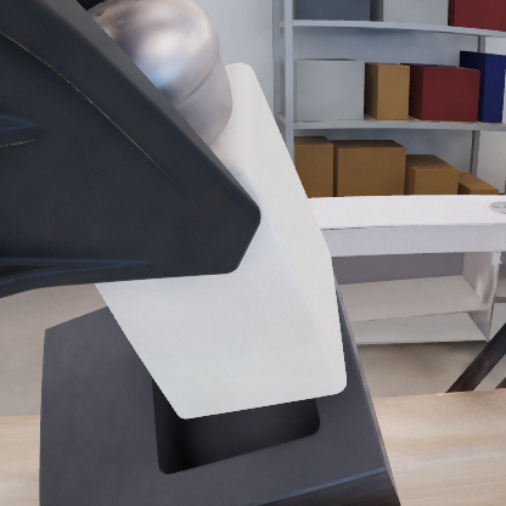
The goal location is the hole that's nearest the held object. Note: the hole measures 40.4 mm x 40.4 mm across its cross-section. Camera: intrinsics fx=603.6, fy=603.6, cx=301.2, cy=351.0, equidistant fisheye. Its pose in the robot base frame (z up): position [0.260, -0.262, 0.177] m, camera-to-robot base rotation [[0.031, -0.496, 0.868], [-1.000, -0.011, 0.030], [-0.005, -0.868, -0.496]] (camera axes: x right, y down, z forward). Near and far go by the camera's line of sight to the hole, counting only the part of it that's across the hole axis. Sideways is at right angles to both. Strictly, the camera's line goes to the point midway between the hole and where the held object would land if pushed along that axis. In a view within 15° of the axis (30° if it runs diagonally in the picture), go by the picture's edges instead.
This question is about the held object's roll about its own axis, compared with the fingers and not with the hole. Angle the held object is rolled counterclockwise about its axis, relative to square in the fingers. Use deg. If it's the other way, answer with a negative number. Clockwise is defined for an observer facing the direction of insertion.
-7

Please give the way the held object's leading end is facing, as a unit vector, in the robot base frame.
[0.51, -0.18, -0.84]

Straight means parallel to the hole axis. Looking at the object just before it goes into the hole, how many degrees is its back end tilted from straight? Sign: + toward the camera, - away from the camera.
+3°

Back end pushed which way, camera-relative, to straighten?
Away from the camera.

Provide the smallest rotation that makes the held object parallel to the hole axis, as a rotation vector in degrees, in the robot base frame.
[-2, 1, -2]

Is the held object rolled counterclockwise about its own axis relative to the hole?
No

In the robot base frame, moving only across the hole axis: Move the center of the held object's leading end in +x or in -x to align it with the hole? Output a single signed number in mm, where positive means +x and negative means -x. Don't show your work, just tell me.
0.9

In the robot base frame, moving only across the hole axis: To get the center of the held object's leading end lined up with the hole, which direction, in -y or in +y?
+y

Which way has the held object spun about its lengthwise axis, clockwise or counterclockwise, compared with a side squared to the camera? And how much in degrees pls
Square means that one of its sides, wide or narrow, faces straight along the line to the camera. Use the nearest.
22 degrees clockwise

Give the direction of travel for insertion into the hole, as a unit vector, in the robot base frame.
[0.49, -0.23, -0.84]

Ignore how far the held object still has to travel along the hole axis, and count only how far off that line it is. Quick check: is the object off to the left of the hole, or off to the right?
It's off to the right.

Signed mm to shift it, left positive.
11.9 mm

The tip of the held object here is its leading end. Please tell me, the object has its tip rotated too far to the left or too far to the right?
Too far to the left.

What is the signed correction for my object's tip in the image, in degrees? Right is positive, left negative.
2°
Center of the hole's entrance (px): (226, 381)
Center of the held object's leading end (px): (256, 332)
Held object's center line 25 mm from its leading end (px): (219, 263)
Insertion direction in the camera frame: [0.25, 0.49, 0.84]
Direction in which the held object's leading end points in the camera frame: [0.21, 0.47, 0.86]
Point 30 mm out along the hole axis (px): (175, 315)
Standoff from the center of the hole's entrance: 18.6 mm
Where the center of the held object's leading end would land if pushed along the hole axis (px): (281, 372)
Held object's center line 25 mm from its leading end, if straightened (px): (214, 261)
